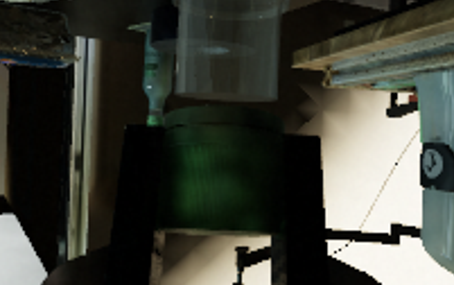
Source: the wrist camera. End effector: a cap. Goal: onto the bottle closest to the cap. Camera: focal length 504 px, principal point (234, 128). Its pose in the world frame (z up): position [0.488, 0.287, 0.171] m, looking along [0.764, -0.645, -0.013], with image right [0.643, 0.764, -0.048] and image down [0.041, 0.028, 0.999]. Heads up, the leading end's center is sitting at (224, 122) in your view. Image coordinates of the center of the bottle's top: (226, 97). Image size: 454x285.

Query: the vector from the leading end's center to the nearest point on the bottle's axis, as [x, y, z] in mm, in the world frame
[-0.8, 1.0, 0.0]

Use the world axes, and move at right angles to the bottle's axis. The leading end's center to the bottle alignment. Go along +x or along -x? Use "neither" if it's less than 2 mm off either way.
neither

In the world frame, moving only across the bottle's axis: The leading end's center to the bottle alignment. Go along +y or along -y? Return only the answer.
+y

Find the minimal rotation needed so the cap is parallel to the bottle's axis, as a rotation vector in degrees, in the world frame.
[9, 10, 0]

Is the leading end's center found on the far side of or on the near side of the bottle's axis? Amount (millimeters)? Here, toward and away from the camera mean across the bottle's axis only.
Unclear from this view: somewhere between 8 mm to the near side and 18 mm to the far side. I'd look again from closer, or from another side.

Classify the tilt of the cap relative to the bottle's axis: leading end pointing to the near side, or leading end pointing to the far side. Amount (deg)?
far side, 14°

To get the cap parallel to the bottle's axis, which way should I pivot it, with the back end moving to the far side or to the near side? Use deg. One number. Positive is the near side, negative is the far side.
-14

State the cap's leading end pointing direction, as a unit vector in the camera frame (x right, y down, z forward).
[0.04, -0.97, 0.25]

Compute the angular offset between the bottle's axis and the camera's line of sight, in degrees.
86°

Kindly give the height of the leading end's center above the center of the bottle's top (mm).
5 mm

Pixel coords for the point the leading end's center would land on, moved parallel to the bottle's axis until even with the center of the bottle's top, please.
(225, 98)

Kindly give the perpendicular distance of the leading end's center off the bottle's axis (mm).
1 mm
